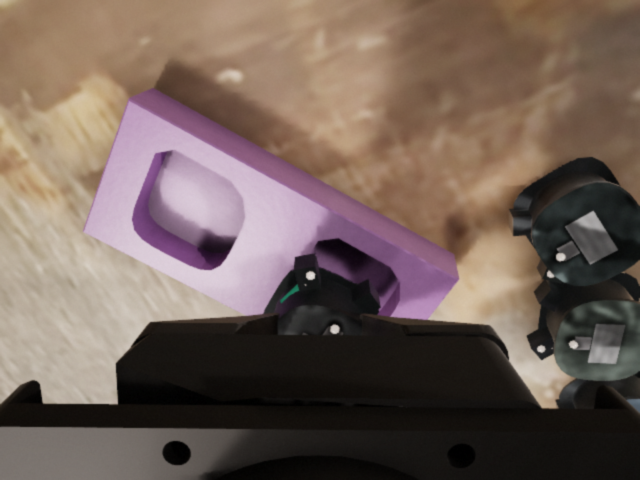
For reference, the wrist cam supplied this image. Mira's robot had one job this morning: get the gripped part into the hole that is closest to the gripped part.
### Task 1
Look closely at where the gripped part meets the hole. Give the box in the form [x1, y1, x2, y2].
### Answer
[180, 180, 470, 470]
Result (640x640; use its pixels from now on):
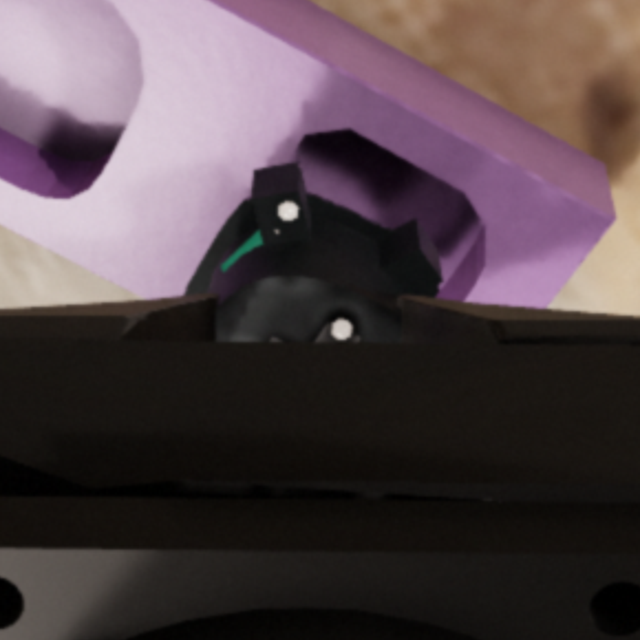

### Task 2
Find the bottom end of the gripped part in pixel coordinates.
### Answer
[313, 285]

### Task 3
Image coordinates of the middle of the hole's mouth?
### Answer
[361, 256]

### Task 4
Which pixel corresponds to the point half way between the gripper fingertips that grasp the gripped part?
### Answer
[308, 334]

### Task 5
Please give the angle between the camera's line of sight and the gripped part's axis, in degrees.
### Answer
36°

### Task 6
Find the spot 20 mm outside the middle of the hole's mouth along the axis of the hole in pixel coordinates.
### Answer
[350, 327]

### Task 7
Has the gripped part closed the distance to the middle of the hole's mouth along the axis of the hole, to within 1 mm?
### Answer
no

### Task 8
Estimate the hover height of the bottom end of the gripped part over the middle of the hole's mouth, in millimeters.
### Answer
8.7 mm

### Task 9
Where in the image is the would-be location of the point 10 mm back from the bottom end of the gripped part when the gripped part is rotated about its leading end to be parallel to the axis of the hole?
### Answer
[305, 321]

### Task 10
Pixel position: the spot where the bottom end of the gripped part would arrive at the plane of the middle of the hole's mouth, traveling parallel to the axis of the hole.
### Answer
[320, 256]

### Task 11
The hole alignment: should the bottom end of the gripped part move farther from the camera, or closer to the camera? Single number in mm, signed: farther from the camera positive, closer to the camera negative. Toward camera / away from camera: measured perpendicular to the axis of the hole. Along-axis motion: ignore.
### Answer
-1.5

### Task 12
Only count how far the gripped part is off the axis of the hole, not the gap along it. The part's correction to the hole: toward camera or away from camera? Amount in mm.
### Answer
Toward camera, 1.5 mm.

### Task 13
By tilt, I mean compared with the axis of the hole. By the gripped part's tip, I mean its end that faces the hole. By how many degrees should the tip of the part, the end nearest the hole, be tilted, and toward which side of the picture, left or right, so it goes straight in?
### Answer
7° to the right
